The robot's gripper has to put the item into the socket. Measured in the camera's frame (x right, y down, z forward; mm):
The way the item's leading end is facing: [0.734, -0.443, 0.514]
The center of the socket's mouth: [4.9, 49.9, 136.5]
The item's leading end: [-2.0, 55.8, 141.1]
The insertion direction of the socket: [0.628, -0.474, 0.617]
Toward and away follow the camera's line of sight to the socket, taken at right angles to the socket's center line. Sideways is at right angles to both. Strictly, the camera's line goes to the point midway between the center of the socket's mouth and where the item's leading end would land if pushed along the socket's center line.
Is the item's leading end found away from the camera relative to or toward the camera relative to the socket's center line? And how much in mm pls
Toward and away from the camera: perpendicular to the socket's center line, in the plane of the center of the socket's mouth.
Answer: away, 8.9 mm
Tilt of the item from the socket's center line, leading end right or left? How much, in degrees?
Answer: right, 7°
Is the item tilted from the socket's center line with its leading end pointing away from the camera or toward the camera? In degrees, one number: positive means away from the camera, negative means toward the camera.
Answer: -5
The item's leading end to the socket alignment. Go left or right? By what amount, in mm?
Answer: right, 2.4 mm
